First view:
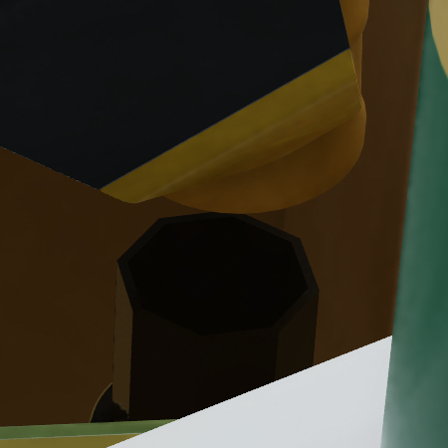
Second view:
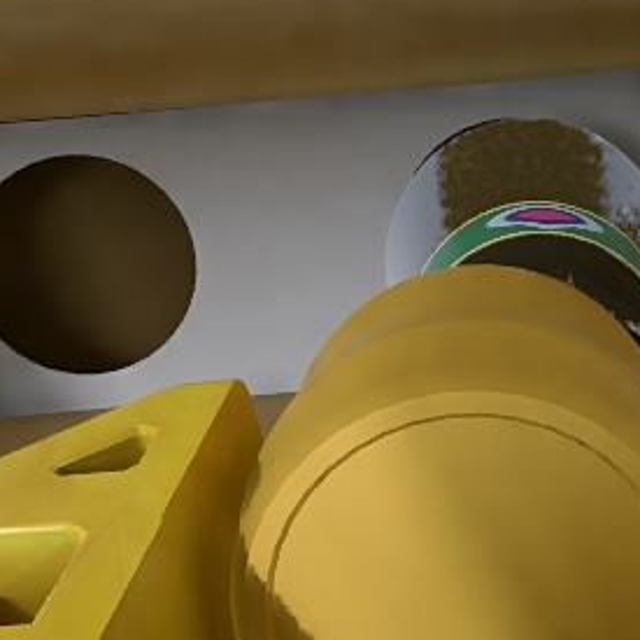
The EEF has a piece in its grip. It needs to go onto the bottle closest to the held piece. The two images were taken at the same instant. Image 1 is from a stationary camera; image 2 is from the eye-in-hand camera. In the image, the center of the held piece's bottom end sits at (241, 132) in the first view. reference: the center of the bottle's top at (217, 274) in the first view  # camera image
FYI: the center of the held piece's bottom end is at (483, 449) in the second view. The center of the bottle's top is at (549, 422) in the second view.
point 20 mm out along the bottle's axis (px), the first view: (224, 164)
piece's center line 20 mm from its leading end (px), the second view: (479, 532)
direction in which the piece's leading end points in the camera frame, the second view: [-0.05, -0.25, 0.97]
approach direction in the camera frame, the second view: [-0.05, -0.20, 0.98]
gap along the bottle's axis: 20.3 mm
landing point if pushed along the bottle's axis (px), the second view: (487, 400)
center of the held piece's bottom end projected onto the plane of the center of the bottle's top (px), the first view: (234, 244)
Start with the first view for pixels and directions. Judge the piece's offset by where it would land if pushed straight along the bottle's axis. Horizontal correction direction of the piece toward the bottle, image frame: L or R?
L
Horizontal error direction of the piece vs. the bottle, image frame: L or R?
R
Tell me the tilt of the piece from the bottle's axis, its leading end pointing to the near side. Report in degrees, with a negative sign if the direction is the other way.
-0.7
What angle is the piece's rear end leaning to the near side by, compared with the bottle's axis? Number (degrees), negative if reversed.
+0.7
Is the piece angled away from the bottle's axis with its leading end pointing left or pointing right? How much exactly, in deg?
3.2° right
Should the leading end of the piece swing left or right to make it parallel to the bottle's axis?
left
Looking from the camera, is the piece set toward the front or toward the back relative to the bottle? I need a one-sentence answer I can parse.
It is set toward the back.
